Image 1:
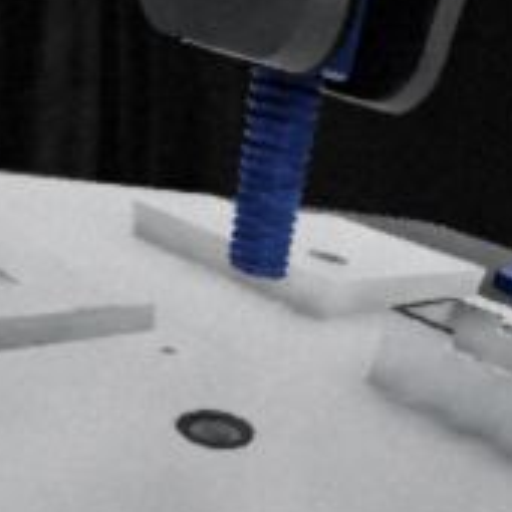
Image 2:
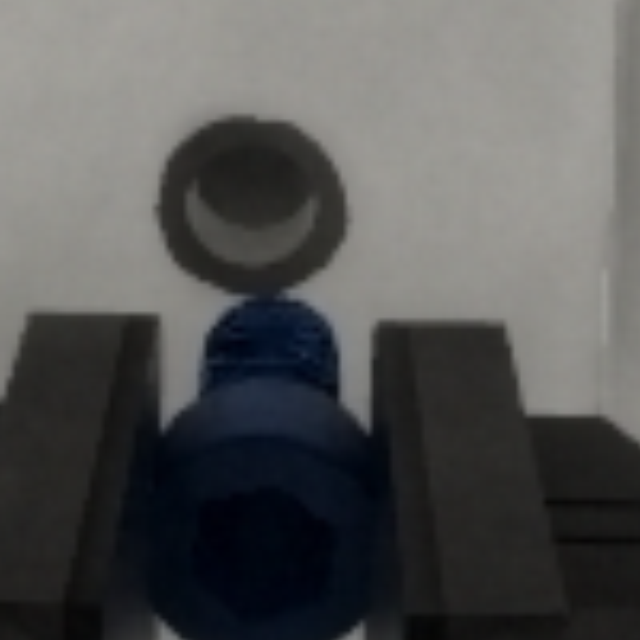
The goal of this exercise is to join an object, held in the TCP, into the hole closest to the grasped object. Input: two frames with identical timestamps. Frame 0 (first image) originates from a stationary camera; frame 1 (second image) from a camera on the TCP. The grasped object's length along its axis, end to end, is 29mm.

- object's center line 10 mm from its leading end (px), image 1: x=271, y=179
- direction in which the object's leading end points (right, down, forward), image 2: [0.00, -0.19, 0.98]
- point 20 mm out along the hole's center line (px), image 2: x=243, y=298
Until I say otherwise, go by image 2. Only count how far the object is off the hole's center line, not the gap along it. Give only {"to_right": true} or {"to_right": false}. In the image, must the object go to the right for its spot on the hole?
{"to_right": false}
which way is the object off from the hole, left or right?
right
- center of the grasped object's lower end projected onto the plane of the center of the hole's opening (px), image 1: x=232, y=431
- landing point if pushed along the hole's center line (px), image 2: x=277, y=237
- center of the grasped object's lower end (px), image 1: x=256, y=268
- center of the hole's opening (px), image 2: x=251, y=207
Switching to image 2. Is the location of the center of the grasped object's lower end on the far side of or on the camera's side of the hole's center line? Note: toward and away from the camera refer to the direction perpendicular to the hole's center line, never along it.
far side
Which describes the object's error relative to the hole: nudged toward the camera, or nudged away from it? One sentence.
It's nudged away from the camera.
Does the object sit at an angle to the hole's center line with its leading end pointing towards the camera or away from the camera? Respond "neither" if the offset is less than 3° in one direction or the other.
neither
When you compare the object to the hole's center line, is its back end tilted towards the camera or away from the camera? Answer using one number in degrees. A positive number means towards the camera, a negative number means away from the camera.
-1
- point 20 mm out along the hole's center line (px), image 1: x=231, y=301
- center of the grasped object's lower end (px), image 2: x=270, y=356
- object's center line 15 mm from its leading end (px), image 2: x=265, y=452
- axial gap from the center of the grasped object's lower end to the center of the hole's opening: 25 mm
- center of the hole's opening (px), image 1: x=216, y=428
